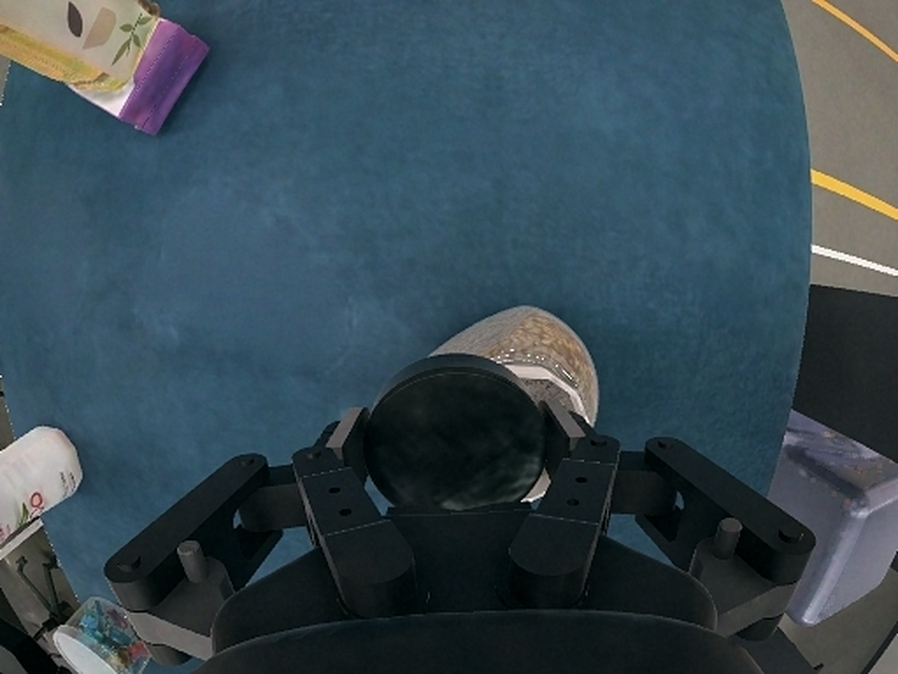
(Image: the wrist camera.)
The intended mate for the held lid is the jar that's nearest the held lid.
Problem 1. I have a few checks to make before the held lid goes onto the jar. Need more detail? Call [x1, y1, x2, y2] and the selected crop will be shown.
[190, 190, 640, 640]
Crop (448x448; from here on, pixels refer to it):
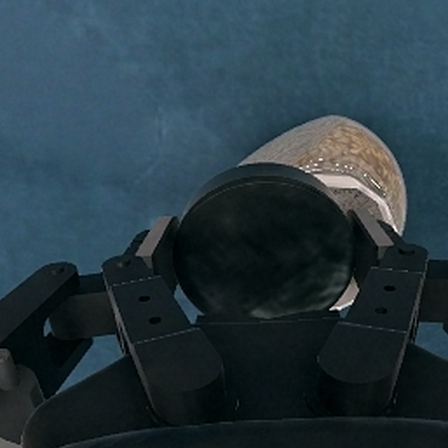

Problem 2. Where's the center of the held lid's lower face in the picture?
[264, 243]

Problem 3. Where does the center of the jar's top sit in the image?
[330, 251]

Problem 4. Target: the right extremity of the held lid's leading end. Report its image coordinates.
[346, 219]

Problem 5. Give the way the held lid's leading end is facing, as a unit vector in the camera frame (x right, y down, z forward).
[-0.01, -0.28, 0.96]

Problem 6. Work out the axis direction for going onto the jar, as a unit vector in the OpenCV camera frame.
[-0.04, -0.18, 0.98]

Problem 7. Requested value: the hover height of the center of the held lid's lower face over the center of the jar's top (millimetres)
6

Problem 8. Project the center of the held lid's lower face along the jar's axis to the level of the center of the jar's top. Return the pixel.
[263, 237]

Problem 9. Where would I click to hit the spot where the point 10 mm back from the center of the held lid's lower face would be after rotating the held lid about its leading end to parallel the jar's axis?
[265, 255]

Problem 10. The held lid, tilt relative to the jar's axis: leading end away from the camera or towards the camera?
towards

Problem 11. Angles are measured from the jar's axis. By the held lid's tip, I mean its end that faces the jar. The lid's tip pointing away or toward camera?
toward

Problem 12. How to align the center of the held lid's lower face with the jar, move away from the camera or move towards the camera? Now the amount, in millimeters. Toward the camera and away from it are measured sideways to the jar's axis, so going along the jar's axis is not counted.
14 mm away

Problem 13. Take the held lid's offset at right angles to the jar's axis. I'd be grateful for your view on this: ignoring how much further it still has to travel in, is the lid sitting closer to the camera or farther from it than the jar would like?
closer

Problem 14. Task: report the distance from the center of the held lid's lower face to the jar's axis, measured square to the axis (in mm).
27
